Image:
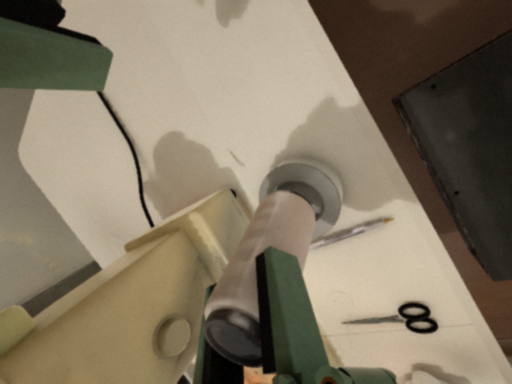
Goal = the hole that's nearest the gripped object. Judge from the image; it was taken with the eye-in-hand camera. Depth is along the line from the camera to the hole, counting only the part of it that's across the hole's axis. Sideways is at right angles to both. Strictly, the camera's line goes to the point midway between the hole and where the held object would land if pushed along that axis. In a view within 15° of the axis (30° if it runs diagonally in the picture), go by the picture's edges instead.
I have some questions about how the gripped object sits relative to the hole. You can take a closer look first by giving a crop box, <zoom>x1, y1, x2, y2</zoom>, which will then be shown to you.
<zoom>120, 114, 390, 384</zoom>
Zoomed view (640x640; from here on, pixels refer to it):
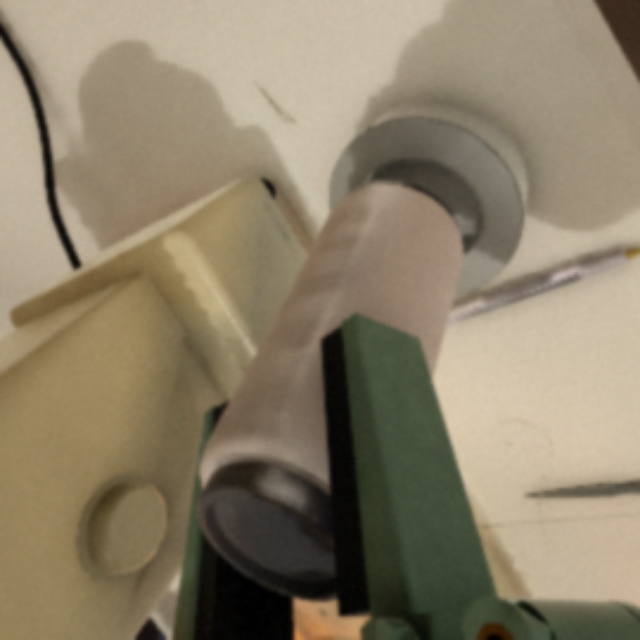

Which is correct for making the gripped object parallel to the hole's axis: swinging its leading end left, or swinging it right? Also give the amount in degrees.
5° right

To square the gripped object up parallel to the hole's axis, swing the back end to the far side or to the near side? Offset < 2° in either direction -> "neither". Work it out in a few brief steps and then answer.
If it were straight, the gripped object would be seen about 31° from end-on
It's seen about 32° from end-on
Its back end leans 32 - 31 = 1° to the far side, so its leading end points to the near side
Answer: neither

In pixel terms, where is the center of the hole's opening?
(418, 212)

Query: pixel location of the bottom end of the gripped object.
(396, 232)

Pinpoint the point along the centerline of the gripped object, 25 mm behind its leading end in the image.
(383, 264)

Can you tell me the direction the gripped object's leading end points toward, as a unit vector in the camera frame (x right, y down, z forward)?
[0.32, -0.41, 0.85]

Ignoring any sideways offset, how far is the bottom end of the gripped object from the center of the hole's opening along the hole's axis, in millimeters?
24.1 mm

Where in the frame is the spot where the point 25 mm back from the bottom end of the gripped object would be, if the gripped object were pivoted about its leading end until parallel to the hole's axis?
(378, 261)

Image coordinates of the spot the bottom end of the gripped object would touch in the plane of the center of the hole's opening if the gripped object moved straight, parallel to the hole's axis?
(409, 209)
